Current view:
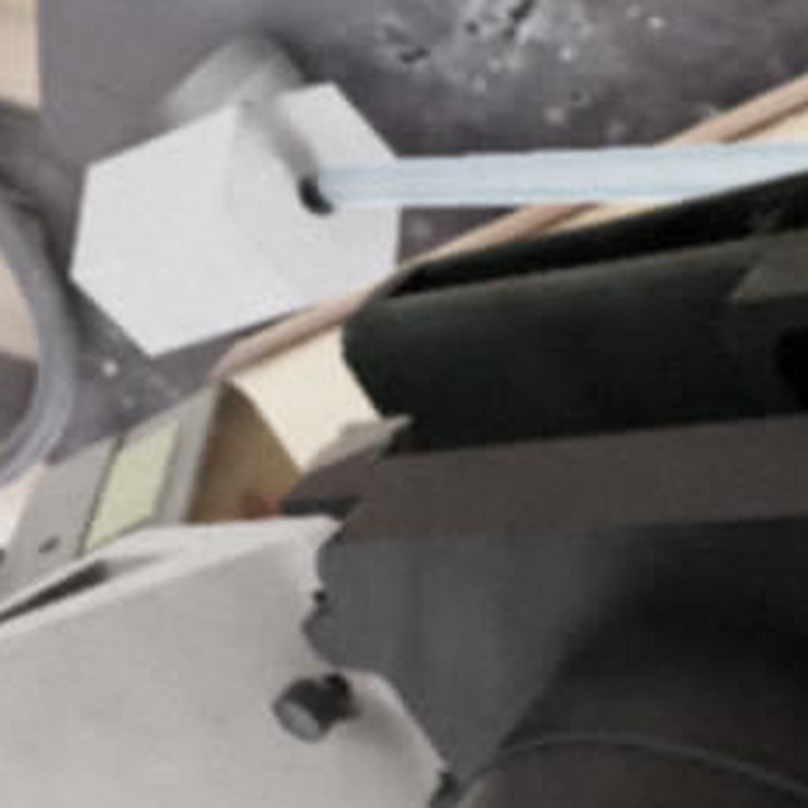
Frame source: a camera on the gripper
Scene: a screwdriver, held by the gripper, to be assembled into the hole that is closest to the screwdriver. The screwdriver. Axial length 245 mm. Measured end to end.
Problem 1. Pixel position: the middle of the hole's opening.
x=319, y=191
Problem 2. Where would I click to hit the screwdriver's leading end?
x=331, y=184
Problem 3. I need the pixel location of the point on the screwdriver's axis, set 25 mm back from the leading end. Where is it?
x=415, y=181
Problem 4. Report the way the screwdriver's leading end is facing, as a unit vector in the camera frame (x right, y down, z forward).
[-0.68, 0.07, 0.73]
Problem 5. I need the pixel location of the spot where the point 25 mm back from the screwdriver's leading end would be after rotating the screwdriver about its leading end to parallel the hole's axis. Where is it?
x=429, y=148
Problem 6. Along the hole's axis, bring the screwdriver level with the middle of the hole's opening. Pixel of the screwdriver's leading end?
x=319, y=189
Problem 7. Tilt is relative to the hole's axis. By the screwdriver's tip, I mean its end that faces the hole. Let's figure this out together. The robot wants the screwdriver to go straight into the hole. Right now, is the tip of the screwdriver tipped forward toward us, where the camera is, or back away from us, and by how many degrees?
Back away from us, 10.6 degrees.
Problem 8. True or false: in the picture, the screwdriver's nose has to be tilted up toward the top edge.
False
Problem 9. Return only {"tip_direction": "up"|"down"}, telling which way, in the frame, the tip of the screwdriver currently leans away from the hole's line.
{"tip_direction": "up"}
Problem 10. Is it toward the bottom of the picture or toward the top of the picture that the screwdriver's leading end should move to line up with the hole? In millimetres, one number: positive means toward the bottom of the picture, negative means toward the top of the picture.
0.3
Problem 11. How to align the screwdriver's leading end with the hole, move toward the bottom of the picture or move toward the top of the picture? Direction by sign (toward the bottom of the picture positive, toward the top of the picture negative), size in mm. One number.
0.3
